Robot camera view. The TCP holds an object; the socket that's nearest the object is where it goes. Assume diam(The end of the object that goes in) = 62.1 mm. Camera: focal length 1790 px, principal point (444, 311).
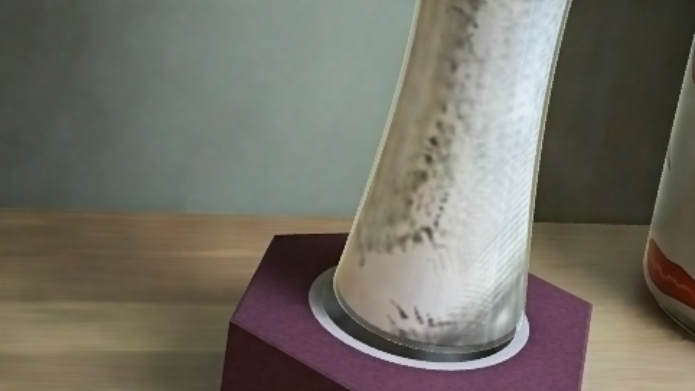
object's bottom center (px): (428, 299)
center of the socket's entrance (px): (419, 310)
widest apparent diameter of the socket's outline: 196 px
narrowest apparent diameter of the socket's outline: 94 px
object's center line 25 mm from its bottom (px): (443, 231)
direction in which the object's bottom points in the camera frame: [-0.19, 0.83, 0.52]
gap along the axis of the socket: 3.9 mm
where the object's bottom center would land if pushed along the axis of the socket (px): (426, 310)
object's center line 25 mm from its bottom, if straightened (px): (442, 229)
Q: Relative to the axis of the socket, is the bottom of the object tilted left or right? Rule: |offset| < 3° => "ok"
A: ok
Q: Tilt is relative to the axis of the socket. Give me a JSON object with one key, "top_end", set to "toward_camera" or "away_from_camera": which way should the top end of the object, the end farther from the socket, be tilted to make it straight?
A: {"top_end": "away_from_camera"}
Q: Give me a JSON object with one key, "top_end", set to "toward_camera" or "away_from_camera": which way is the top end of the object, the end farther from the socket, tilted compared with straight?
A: {"top_end": "toward_camera"}
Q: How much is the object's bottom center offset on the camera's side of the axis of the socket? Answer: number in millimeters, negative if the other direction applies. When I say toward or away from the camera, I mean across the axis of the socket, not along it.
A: -1.2
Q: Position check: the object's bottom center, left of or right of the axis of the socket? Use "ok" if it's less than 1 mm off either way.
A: right
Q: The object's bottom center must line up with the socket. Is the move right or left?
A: left
